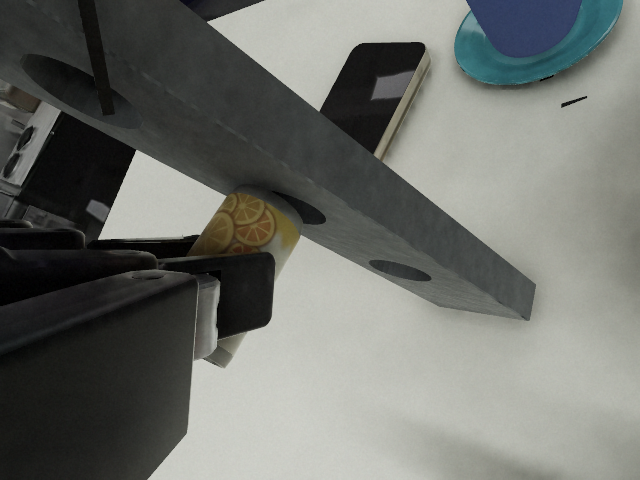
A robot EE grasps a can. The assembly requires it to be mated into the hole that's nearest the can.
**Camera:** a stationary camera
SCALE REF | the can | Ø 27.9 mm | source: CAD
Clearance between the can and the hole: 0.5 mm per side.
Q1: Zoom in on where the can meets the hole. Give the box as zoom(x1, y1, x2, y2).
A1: zoom(190, 100, 380, 290)
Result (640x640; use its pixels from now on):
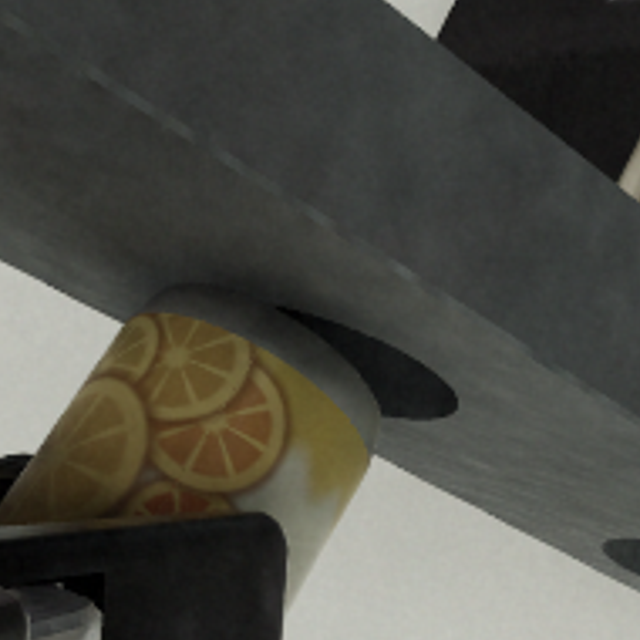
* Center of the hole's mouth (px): (325, 364)
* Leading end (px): (267, 368)
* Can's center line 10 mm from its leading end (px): (217, 447)
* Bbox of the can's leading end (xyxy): [150, 278, 385, 447]
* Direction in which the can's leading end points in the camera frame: [0.43, -0.81, 0.41]
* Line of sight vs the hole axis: 74°
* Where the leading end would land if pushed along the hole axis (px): (278, 337)
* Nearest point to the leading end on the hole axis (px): (315, 394)
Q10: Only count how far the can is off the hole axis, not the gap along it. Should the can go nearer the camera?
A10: No
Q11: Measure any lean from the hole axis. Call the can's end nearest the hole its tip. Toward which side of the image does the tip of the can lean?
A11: Right
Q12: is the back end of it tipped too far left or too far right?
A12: left
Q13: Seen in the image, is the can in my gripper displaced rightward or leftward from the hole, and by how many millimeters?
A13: Leftward, 5.5 mm
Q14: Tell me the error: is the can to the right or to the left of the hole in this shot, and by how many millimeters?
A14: To the left, 5.5 millimeters
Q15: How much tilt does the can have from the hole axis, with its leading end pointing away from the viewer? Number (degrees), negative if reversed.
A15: 10
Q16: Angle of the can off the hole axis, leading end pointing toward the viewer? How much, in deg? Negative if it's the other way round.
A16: -10
